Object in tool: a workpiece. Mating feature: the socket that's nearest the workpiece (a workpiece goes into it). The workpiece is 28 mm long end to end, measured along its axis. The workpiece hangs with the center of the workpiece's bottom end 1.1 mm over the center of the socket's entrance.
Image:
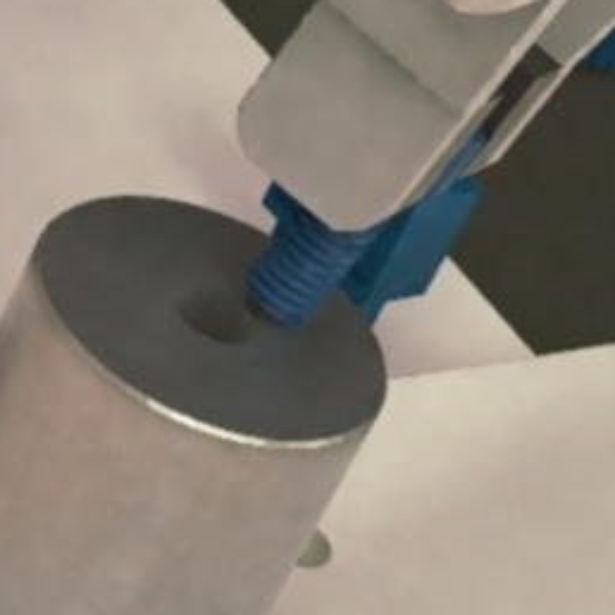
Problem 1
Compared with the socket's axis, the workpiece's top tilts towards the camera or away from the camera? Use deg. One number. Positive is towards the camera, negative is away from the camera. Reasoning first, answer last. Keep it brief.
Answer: If it were straight, the workpiece would be seen about 58° from end-on
It's seen about 67° from end-on
Its top leans 67 - 58 = 9° away from the camera, so its leading end points towards the camera
Final answer: -9
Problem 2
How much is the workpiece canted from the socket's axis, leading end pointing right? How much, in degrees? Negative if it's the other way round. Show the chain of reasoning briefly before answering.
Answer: Leading end at (274, 299)
10 mm back along its center line: (330, 228)
If it were straight, that would be at (313, 224)
The difference has a component of 17.5 px right
At about 9.87 px/mm, that's 17.5 / 9.87 = 1.8 mm
Its top leans asin(1.8 / 10) = 10° that way, so its leading end points left
Final answer: -10
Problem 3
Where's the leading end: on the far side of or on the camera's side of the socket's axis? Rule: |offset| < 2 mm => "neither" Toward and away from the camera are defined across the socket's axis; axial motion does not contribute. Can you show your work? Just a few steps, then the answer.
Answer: Leading end at (274, 299), socket at (215, 315)
Gap along the axis ≈ 1.1 mm
Pushed straight in, it lands at (269, 307)
Its miss has a component of 31.8 px away from the camera
Scale that way ≈ 5.21 px/mm
Offset = 31.8 / 5.21 = 6.1 mm
Final answer: Far side
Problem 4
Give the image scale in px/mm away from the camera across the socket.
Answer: 5.3
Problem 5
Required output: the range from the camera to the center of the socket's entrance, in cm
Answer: 41.2 cm
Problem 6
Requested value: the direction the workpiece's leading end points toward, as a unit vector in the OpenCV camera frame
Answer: [-0.61, 0.72, 0.32]
